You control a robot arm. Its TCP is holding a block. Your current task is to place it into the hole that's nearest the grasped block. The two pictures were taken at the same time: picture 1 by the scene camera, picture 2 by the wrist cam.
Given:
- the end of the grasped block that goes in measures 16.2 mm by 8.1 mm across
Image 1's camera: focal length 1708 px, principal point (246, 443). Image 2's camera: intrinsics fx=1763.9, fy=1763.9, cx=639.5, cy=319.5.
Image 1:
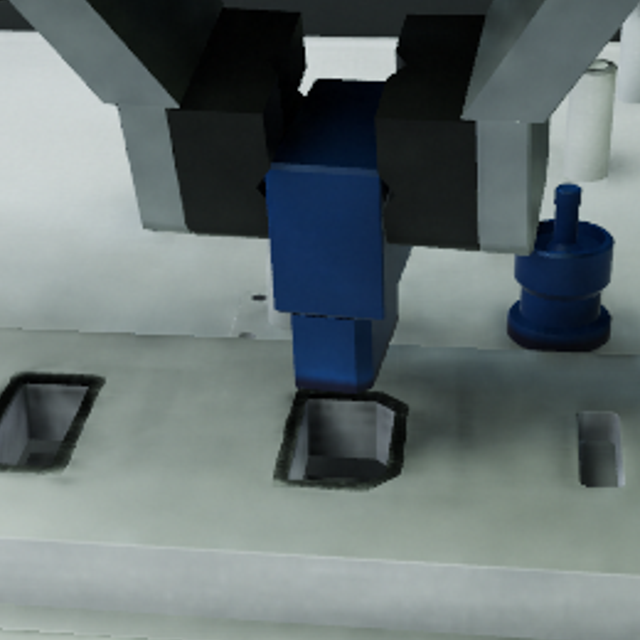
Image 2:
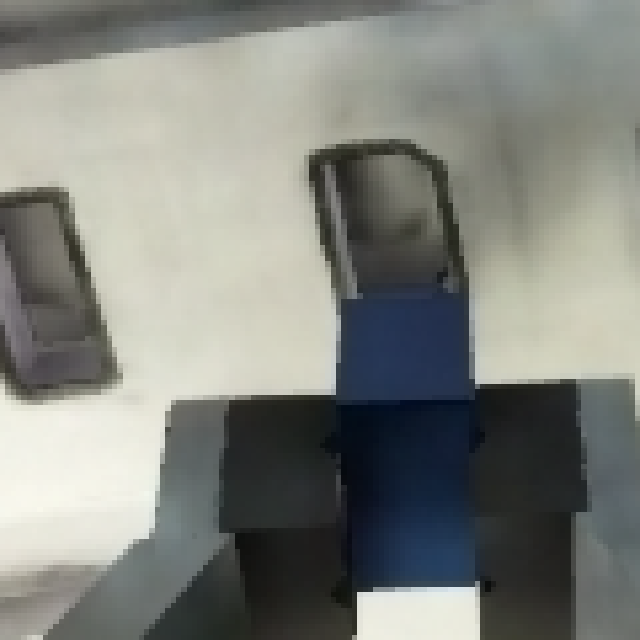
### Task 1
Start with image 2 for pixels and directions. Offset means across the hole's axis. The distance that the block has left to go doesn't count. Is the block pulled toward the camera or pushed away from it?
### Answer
pushed
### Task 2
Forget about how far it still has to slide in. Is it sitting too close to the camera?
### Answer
No
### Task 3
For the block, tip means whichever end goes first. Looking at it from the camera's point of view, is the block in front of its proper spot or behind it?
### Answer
behind
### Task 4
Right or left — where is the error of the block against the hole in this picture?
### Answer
Right
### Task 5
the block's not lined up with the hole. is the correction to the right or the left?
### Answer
to the left
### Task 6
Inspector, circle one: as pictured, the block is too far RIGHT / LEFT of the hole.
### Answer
Right
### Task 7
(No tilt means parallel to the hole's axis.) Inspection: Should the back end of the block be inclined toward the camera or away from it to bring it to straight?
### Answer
The back end should be inclined 7° toward the camera.
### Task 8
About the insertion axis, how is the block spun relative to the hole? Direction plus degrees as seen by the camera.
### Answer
CW 7°
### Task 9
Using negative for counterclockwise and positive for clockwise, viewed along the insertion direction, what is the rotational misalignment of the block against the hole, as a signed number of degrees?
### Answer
+7°
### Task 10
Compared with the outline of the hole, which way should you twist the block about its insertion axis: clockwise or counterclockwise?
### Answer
Twist it counterclockwise.
